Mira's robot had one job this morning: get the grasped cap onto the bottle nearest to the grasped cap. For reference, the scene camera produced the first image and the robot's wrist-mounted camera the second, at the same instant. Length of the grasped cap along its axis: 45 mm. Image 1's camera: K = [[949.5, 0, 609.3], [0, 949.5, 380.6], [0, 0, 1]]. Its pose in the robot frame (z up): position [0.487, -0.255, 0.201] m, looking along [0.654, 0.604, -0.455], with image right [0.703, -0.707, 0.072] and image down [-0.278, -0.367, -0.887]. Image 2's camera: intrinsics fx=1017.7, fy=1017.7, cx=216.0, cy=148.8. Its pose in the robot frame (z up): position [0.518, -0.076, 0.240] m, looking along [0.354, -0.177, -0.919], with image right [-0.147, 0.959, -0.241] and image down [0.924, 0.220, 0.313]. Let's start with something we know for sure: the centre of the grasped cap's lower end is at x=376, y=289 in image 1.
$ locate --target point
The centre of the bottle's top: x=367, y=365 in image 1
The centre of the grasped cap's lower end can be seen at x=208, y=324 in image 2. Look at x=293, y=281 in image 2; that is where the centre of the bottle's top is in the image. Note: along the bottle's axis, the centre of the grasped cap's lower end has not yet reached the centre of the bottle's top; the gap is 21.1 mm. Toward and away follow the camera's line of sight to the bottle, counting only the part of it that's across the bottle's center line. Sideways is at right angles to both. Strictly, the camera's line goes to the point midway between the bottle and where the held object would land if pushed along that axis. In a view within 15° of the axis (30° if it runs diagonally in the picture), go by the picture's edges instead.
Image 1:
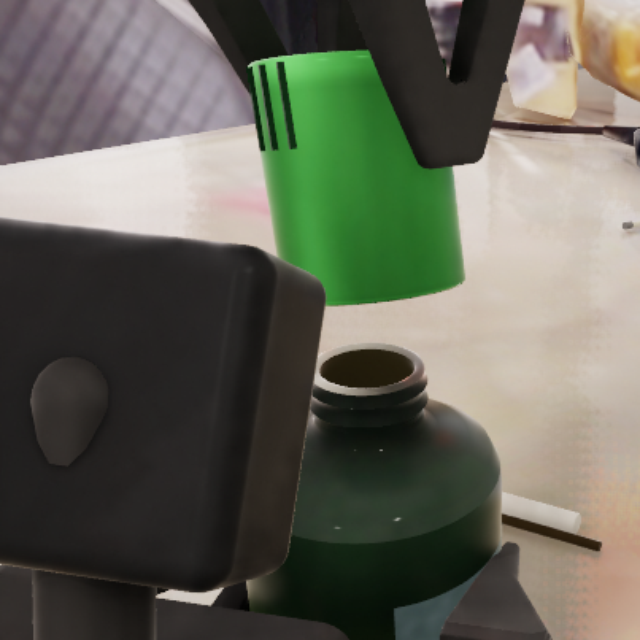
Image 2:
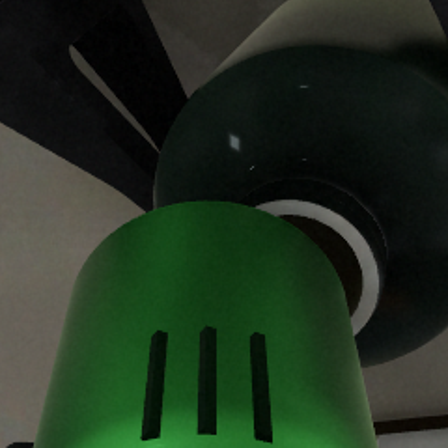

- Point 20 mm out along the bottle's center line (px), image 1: x=363, y=280
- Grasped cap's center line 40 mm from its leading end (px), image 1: x=349, y=87
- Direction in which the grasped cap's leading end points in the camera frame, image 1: [0.07, 0.96, 0.26]
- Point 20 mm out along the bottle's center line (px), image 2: x=266, y=347
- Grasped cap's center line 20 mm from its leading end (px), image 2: x=206, y=423
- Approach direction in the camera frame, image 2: [0.24, -0.31, 0.92]
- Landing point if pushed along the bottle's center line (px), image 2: x=243, y=257
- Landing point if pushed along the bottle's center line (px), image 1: x=380, y=380
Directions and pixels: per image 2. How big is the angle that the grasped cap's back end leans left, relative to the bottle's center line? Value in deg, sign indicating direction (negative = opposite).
-15
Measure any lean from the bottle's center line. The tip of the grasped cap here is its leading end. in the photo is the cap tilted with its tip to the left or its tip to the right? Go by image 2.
left
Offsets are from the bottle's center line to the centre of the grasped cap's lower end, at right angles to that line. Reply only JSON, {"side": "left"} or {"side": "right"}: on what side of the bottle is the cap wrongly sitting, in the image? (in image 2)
{"side": "left"}
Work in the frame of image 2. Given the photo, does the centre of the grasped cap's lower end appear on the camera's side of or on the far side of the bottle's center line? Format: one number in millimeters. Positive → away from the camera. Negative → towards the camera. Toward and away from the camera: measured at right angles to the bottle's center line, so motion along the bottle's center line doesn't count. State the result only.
0.0
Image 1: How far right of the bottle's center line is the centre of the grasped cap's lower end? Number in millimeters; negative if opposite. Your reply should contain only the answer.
2.7
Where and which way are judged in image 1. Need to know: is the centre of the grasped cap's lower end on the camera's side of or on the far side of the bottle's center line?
Camera's side
